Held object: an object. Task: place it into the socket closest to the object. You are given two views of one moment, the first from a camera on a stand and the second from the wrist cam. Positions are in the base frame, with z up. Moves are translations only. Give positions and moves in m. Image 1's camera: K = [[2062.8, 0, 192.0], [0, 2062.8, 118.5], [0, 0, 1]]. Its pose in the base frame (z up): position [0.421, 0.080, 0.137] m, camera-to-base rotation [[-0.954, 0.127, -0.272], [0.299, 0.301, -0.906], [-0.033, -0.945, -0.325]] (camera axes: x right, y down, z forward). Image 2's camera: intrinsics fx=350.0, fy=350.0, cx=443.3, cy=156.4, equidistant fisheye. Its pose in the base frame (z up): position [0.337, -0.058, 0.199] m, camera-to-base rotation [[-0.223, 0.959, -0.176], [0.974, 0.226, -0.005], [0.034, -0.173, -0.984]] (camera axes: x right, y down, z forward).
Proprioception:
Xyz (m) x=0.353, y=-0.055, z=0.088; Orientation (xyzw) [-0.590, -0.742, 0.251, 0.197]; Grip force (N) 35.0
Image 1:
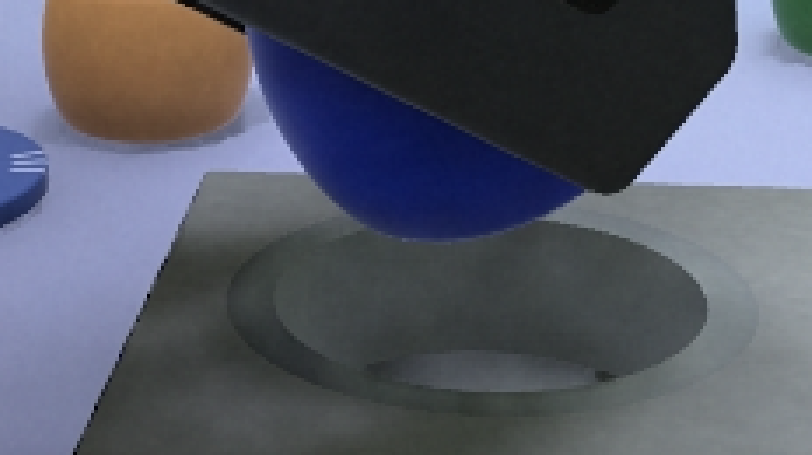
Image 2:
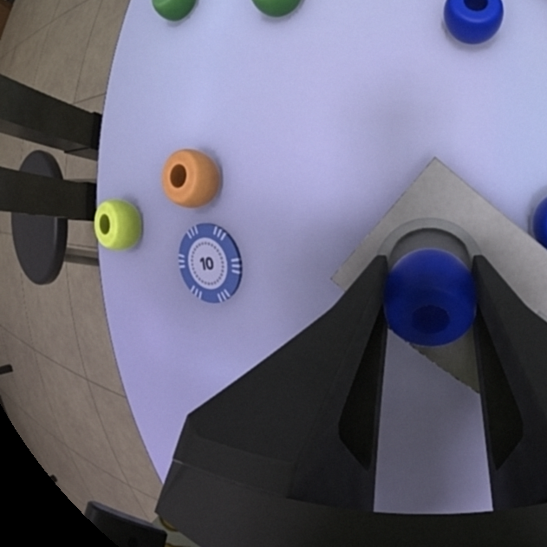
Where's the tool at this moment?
x=0.353, y=-0.055, z=0.088
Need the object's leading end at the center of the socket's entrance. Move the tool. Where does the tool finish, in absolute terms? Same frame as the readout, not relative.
x=0.353, y=-0.055, z=0.076
